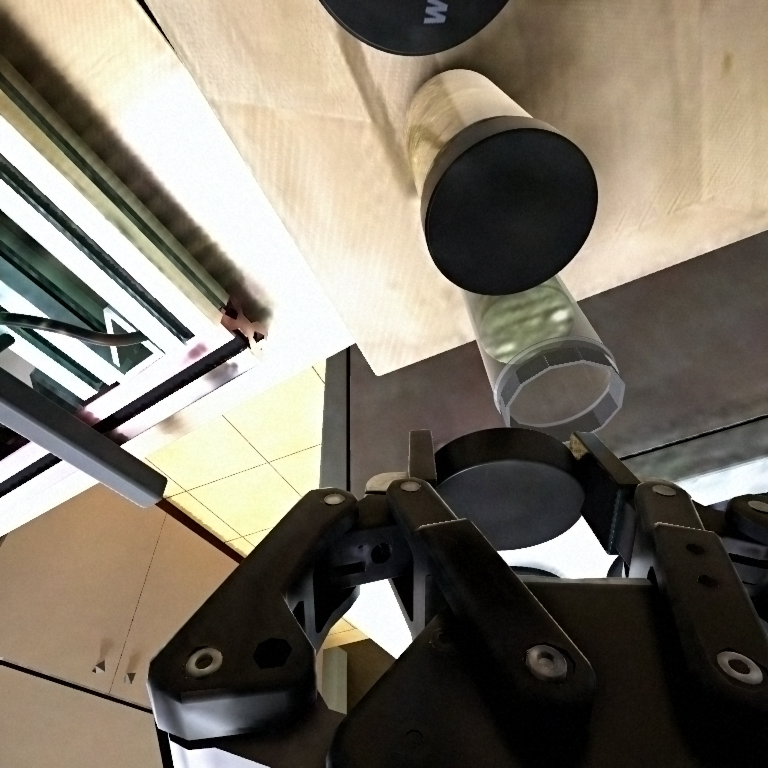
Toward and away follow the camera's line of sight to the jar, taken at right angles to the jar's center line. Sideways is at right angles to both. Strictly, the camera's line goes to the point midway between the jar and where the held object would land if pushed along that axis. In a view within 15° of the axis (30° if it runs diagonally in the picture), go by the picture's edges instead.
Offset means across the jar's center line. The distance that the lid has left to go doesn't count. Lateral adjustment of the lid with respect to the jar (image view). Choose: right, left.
Right
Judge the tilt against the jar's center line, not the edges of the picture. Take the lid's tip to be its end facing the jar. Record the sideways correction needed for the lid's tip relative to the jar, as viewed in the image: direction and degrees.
Left, 5°
